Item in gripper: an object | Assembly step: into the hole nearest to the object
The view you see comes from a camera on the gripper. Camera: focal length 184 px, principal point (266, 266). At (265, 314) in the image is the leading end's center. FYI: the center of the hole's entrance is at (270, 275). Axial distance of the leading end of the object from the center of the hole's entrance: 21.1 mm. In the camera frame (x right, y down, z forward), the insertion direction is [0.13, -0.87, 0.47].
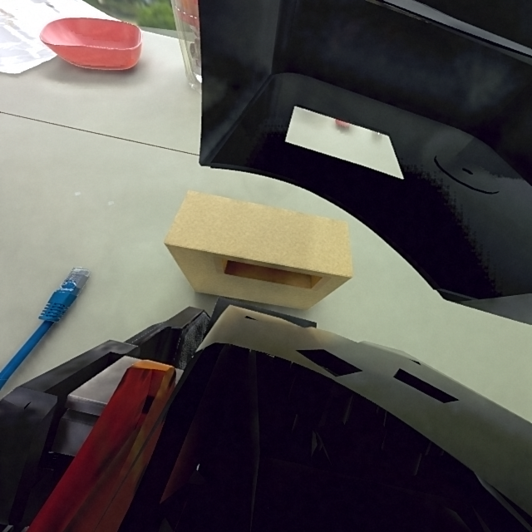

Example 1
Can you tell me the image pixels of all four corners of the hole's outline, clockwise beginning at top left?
(221, 258), (323, 277), (310, 289), (224, 273)
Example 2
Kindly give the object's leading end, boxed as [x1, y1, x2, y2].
[218, 296, 317, 329]
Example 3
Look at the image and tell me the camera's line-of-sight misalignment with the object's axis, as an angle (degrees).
72.1°
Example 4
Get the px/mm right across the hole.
1.7
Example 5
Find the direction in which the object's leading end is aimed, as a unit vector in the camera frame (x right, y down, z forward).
[0.20, -0.82, 0.54]
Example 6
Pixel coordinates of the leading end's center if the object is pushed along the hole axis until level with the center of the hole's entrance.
(269, 281)
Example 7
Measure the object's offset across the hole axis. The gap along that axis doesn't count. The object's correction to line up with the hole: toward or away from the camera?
Toward
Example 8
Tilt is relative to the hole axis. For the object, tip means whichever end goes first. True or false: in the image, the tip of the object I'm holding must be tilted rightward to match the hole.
False
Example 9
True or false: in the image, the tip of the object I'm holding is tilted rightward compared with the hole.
True
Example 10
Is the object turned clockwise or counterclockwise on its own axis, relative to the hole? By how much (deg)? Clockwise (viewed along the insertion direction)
clockwise, 2.1°
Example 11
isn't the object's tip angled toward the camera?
no
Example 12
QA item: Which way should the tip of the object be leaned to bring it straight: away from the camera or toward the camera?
The tip should be leaned 4.5° toward the camera.
